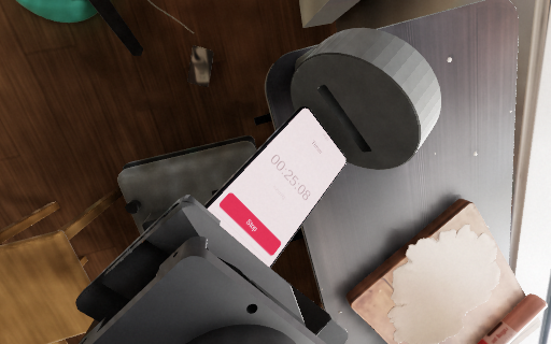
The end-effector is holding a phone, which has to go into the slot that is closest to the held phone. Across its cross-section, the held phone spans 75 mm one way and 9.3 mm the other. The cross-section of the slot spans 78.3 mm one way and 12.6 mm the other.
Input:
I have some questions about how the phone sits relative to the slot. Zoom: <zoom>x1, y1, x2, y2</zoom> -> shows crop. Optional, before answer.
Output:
<zoom>240, 60, 470, 290</zoom>
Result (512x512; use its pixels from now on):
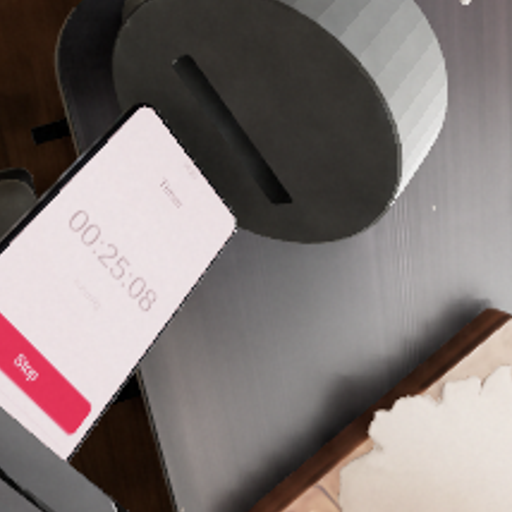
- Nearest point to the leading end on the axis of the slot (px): (220, 150)
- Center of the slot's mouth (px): (233, 134)
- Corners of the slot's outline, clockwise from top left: (169, 63), (188, 52), (294, 202), (272, 205)
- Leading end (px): (190, 163)
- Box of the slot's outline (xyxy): [169, 52, 294, 205]
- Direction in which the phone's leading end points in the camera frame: [0.61, -0.69, 0.38]
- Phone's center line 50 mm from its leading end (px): (126, 240)
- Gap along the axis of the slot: 10.2 mm
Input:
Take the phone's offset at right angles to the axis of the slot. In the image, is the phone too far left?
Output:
Yes
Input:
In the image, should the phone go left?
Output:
No
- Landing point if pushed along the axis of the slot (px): (203, 148)
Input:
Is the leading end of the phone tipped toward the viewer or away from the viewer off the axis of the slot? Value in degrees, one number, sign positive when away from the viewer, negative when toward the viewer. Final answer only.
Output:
+5
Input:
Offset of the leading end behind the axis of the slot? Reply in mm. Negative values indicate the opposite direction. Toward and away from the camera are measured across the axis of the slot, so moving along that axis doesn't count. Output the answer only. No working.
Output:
+21.0
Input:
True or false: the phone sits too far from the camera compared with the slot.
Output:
True
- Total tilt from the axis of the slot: 5 degrees
